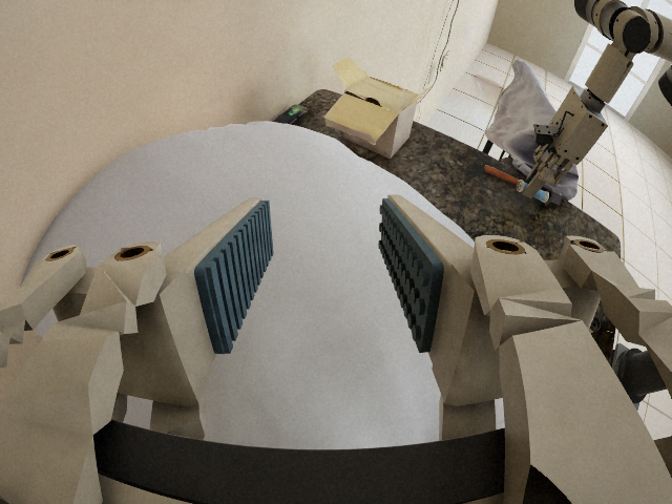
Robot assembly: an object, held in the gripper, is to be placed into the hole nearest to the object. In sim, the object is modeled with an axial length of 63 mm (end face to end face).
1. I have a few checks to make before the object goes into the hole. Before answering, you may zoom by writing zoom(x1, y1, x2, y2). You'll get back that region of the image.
zoom(490, 150, 600, 260)
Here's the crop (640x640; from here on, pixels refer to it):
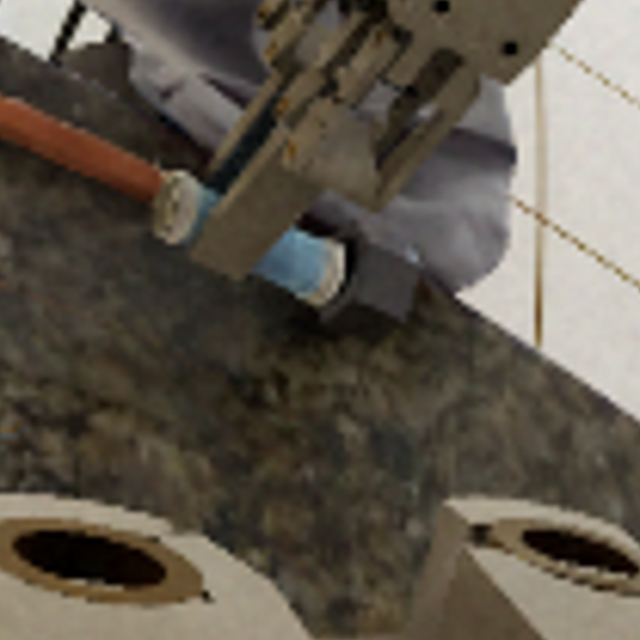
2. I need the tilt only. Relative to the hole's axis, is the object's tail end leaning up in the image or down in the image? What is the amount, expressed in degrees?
1 degree up
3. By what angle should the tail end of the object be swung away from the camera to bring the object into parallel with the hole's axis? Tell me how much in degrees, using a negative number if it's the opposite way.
6
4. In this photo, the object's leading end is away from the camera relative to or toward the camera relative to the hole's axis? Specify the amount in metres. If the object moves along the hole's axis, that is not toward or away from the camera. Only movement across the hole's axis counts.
Hard to tell from this view: probably between 0.015 m toward and 0.005 m away. I'd look again from closer, or from another side.
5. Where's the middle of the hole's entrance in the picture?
(340, 269)
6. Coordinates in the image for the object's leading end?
(327, 275)
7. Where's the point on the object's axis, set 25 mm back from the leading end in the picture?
(263, 245)
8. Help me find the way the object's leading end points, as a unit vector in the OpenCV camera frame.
[0.95, 0.30, -0.08]
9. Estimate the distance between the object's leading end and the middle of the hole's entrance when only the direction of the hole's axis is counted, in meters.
0.003
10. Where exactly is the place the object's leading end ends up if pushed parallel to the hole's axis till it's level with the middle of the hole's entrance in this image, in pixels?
(334, 278)
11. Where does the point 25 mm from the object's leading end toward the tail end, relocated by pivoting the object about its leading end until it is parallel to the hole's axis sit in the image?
(259, 245)
